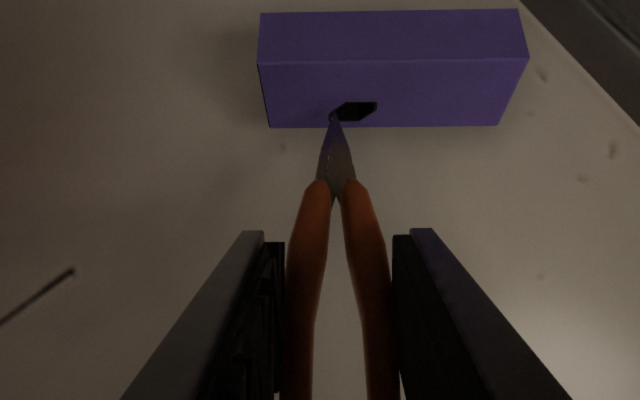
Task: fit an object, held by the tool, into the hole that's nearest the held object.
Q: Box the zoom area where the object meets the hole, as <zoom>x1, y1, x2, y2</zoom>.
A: <zoom>260, 10, 470, 220</zoom>
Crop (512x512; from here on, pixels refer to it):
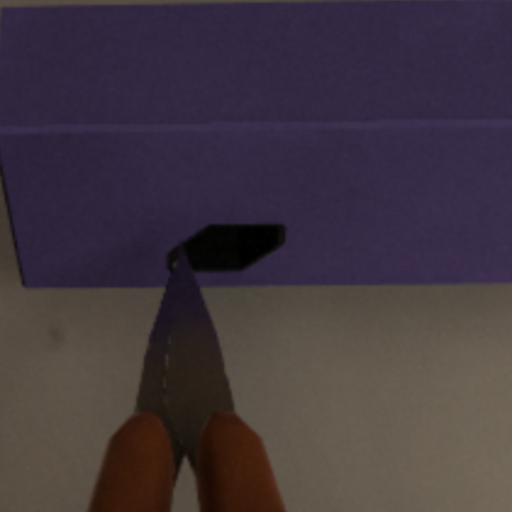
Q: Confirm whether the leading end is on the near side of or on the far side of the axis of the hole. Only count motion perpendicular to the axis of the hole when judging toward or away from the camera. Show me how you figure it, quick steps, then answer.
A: Leading end at [180, 245], hole at [225, 248]
Gap along the axis ≈ 3.6 mm
Pushed straight in, it lands at [179, 217]
Its miss has a component of 32.4 px to the near side
Scale that way ≈ 6.05 px/mm
Offset = 32.4 / 6.05 = 5.4 mm
So: Near side
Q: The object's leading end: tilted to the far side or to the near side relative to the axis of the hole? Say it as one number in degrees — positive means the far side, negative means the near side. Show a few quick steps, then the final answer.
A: If it were straight, the object would be seen about 52° from end-on
It's seen about 38° from end-on
Its tail end leans 52 - 38 = 14° to the near side, so its leading end points to the far side
So: 14
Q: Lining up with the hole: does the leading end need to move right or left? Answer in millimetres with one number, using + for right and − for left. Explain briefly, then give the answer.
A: Leading end at [180, 245], hole at [225, 248]
Gap along the axis ≈ 3.6 mm
Pushed straight in, it lands at [179, 217]
Its miss has a component of 44.9 px left
Scale that way ≈ 9.59 px/mm
Offset = 44.9 / 9.59 = 4.7 mm
So: 4.7
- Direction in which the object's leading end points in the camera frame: [0.00, -0.75, 0.66]
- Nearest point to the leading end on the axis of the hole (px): [226, 276]
